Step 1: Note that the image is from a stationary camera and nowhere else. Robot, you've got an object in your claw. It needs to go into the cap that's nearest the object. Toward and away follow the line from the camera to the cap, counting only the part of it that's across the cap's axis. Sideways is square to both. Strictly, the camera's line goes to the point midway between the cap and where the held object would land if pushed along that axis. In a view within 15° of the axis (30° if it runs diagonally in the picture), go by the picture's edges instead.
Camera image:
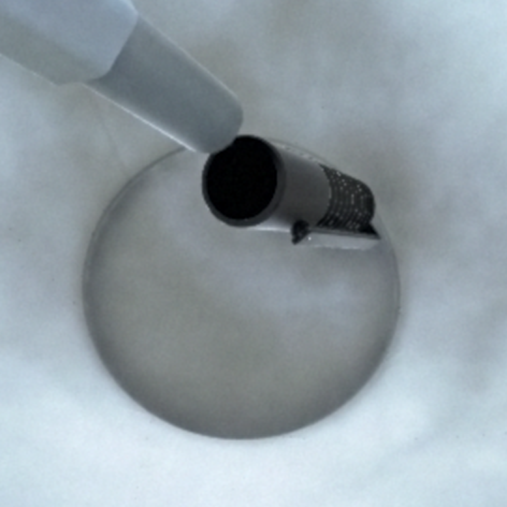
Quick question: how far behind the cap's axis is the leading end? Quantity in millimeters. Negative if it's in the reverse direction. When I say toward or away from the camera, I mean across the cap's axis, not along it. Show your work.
Leading end at (210, 119), cap at (240, 180)
Gap along the axis ≈ 5.5 mm
Pushed straight in, it lands at (230, 127)
Its miss has a component of 25.6 px away from the viewer
Scale that way ≈ 6.69 px/mm
Offset = 25.6 / 6.69 = 3.8 mm
Final answer: 3.8

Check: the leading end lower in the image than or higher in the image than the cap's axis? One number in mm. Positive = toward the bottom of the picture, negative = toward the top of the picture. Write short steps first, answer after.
Leading end at (210, 119), cap at (240, 180)
Gap along the axis ≈ 5.5 mm
Pushed straight in, it lands at (230, 127)
Its miss has a component of 48.0 px toward the top of the picture
Scale that way ≈ 7.57 px/mm
Offset = 48.0 / 7.57 = 6.3 mm
Final answer: -6.3

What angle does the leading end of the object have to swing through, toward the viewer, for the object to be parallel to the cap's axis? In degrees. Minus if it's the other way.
0

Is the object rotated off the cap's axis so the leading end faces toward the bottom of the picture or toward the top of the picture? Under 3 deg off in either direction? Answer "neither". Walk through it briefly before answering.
Leading end at (210, 119)
30 mm back along its center line: (64, 17)
If it were straight, that would be at (46, 63)
The difference has a component of 50.1 px toward the top of the picture
At about 10.98 px/mm, that's 50.1 / 10.98 = 4.6 mm
Its back end leans asin(4.6 / 30) = 9° that way, so its leading end points toward the bottom of the picture
Final answer: down

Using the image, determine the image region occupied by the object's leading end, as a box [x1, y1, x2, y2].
[179, 87, 242, 153]

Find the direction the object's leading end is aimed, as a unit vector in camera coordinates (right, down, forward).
[0.43, 0.11, 0.90]

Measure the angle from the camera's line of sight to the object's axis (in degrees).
33 deg
